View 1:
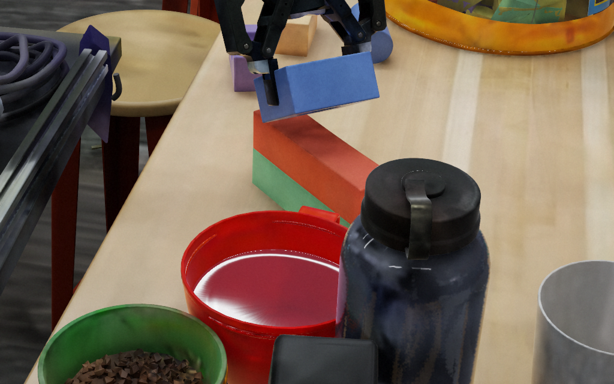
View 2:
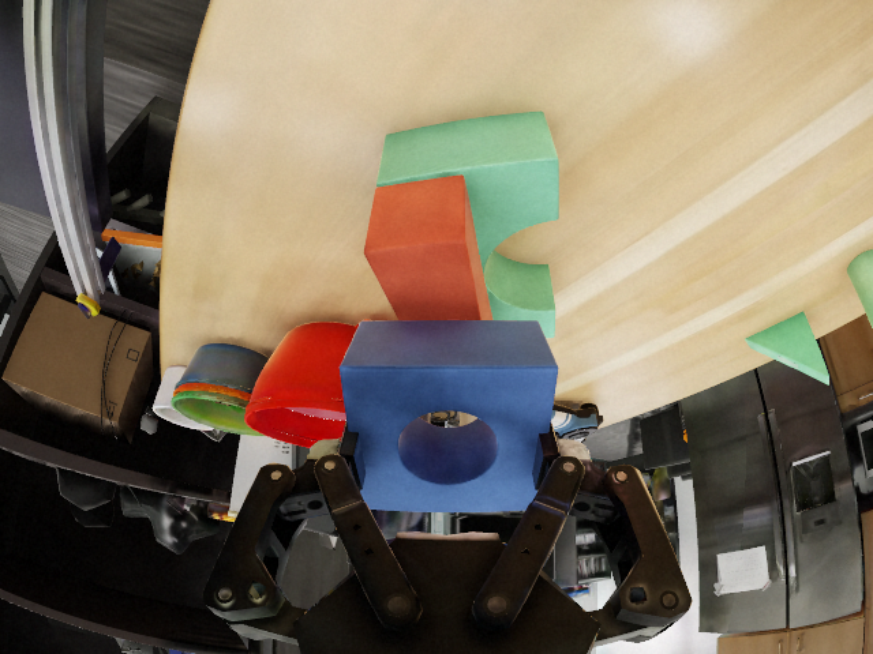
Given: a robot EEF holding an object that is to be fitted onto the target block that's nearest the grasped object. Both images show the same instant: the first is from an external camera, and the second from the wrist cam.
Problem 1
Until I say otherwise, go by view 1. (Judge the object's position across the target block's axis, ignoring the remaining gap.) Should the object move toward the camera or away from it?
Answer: toward
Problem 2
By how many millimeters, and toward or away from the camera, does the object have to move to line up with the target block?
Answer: 5 mm toward the camera.
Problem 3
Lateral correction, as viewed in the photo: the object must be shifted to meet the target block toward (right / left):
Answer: Right
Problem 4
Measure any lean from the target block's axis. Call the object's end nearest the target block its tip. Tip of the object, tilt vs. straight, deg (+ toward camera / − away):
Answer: 31°
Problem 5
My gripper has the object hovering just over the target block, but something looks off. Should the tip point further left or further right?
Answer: Further left.
